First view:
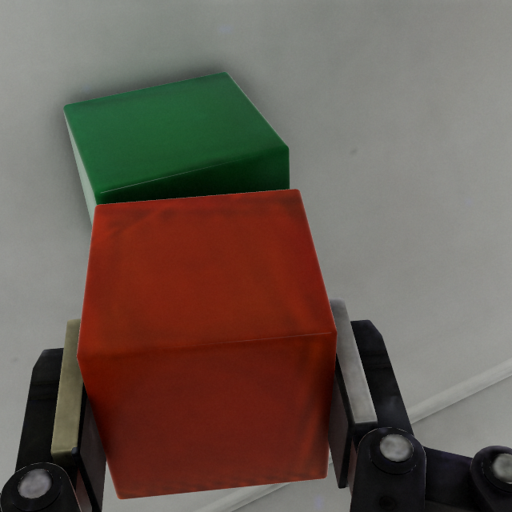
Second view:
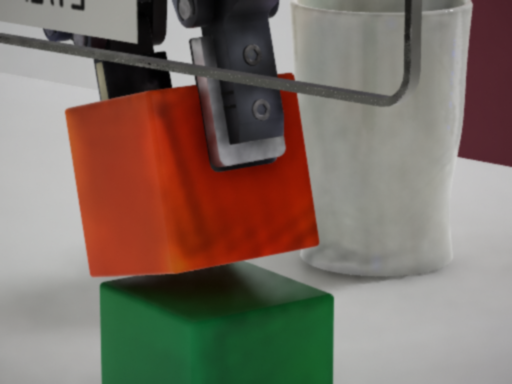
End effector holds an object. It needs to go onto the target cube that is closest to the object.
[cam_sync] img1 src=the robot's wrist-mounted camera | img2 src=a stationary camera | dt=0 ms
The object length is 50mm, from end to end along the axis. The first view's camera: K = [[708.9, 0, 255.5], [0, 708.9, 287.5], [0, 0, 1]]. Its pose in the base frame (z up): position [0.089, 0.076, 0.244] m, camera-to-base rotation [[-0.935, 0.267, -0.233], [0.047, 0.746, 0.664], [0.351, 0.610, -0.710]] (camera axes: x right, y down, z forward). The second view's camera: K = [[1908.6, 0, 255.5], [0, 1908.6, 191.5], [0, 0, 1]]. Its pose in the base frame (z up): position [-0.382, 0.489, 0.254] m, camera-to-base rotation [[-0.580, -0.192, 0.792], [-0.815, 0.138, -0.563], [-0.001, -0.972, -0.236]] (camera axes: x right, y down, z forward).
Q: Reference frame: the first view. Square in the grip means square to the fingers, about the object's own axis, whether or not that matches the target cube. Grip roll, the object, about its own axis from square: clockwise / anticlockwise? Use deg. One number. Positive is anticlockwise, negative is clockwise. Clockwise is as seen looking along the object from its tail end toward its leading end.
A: 0.1
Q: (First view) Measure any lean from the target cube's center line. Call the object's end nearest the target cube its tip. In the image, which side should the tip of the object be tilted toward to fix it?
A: Left
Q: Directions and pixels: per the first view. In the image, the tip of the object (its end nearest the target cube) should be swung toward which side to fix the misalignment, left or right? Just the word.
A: left
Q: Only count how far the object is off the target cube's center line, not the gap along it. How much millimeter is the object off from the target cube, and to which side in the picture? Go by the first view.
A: 3 mm to the left
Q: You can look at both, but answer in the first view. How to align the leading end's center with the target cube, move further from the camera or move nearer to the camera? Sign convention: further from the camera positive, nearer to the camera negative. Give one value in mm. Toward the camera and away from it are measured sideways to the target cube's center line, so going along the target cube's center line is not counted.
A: -2
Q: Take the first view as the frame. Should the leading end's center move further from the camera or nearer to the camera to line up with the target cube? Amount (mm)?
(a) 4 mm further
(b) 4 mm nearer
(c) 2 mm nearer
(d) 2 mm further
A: c
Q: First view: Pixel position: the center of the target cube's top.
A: [205, 247]
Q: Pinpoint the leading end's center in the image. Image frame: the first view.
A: [205, 272]
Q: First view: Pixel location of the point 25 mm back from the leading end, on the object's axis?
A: [210, 340]
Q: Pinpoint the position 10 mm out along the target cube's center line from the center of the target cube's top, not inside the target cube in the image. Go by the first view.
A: [217, 269]
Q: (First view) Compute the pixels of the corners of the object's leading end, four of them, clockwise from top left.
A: [93, 202], [300, 186], [298, 330], [125, 346]
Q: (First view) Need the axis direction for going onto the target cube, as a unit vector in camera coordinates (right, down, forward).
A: [-0.35, -0.61, 0.71]
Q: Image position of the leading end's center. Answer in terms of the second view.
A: [203, 262]
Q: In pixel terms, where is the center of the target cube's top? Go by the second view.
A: [215, 287]
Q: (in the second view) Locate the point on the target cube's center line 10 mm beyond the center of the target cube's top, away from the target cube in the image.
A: [215, 254]
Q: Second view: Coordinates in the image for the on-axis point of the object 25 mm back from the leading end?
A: [190, 176]
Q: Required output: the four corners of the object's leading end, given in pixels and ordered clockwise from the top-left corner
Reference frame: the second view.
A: [88, 278], [229, 251], [322, 245], [175, 274]
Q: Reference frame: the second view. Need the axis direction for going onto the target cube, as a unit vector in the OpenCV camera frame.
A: [0.00, 0.97, 0.24]
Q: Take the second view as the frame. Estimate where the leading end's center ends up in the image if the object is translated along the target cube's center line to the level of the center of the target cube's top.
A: [204, 286]
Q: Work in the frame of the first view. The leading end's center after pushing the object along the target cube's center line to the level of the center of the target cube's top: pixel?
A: [197, 256]
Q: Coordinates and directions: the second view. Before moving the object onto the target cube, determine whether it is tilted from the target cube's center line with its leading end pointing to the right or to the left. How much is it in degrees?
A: 8.3° right
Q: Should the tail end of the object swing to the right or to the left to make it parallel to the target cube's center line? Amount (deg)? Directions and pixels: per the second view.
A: 8.3° right
